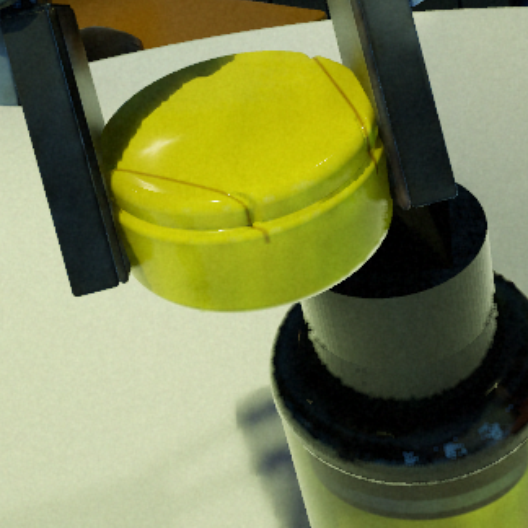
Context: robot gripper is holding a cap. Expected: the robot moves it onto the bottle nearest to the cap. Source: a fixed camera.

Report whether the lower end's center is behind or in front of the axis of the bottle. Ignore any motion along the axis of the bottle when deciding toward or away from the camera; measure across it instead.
In front

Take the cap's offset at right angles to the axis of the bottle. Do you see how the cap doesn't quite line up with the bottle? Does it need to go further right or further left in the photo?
It needs to go further right.

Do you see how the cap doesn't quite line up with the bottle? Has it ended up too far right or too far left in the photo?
It's ended up too far left.
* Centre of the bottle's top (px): (384, 227)
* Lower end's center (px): (254, 215)
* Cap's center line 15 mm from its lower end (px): (234, 129)
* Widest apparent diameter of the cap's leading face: 276 px
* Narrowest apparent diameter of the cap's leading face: 168 px
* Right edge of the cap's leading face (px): (390, 189)
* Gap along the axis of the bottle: 17.2 mm
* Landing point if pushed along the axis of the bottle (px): (277, 303)
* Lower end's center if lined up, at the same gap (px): (368, 141)
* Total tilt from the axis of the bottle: 1.0°
